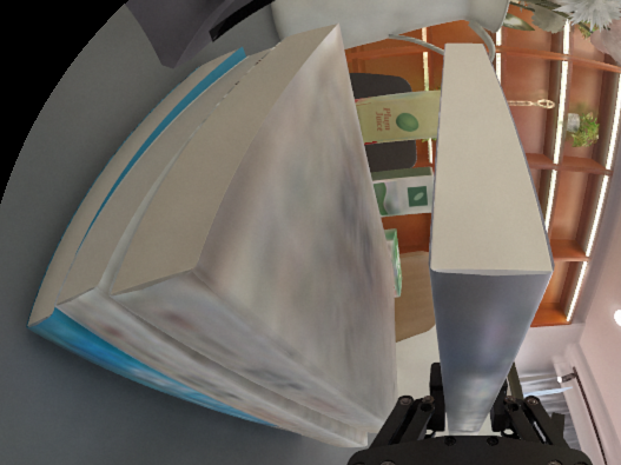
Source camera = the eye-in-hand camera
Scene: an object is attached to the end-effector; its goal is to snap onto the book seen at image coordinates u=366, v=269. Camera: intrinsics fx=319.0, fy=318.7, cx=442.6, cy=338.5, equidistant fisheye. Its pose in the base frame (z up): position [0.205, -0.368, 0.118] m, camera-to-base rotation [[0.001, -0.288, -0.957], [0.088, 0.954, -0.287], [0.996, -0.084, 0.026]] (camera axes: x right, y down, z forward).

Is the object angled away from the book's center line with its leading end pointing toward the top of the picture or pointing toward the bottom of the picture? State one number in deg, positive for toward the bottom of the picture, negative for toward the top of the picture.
-4
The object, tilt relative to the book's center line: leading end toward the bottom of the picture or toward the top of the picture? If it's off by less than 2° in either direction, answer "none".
up
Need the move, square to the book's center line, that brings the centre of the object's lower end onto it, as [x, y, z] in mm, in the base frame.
[16.0, 1.8, 0.0]
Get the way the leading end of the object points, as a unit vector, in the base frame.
[-0.04, -0.10, -0.99]
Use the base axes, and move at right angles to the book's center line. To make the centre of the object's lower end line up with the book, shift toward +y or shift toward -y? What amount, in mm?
1.8 mm +y
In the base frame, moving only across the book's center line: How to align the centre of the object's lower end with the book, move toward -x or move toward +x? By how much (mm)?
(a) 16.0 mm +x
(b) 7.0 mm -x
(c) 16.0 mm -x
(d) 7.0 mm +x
a
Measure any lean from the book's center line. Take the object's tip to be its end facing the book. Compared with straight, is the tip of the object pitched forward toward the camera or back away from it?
The tip is pitched back away from the camera.
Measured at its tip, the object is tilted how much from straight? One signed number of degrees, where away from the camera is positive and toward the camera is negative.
+5°
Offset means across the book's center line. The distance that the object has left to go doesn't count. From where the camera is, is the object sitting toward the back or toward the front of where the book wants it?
back
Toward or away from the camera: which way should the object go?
Toward the camera
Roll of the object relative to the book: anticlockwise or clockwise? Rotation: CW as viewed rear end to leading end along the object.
clockwise
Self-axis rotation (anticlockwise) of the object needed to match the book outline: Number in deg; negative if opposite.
3
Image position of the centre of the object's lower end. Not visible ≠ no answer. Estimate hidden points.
(448, 272)
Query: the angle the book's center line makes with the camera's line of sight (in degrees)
79
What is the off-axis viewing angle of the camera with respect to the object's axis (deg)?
89
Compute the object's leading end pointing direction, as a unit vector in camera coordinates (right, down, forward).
[-1.00, 0.00, 0.04]
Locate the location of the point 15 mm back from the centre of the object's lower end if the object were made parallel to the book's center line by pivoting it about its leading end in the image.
(472, 271)
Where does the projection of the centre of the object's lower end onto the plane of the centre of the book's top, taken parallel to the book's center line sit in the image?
(372, 279)
